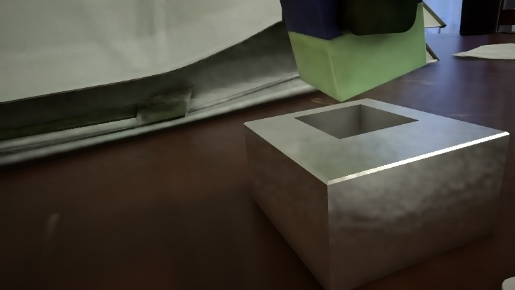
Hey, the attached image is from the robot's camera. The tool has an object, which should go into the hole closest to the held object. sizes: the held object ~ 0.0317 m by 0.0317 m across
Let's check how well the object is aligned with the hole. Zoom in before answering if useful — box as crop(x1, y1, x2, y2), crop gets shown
crop(240, 0, 490, 250)
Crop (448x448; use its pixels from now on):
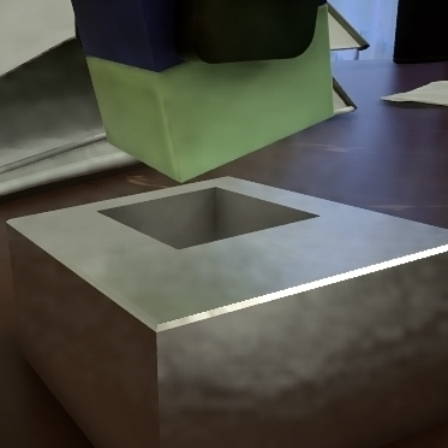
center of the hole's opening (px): (199, 213)
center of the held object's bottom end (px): (210, 131)
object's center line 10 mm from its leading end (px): (201, 82)
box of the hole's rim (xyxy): [95, 186, 321, 249]
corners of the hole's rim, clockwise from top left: (95, 211), (215, 186), (321, 216), (177, 249)
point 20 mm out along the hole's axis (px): (199, 116)
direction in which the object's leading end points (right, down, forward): [0.31, 0.83, 0.47]
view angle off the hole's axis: 74°
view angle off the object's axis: 69°
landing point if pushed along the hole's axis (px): (209, 212)
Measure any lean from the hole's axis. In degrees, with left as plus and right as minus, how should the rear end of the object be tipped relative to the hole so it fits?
-9°
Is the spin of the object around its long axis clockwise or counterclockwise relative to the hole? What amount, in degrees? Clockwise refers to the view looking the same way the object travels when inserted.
clockwise, 5°
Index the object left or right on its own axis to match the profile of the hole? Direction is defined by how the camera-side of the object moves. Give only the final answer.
right
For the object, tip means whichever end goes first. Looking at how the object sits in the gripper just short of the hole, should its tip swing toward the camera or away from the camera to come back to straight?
Its tip should swing 12° toward the camera.
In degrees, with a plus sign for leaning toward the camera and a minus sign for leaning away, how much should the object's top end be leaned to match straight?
-12°
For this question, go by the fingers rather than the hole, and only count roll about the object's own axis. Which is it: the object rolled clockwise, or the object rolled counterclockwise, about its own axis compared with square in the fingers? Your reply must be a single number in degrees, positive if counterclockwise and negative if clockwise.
-4
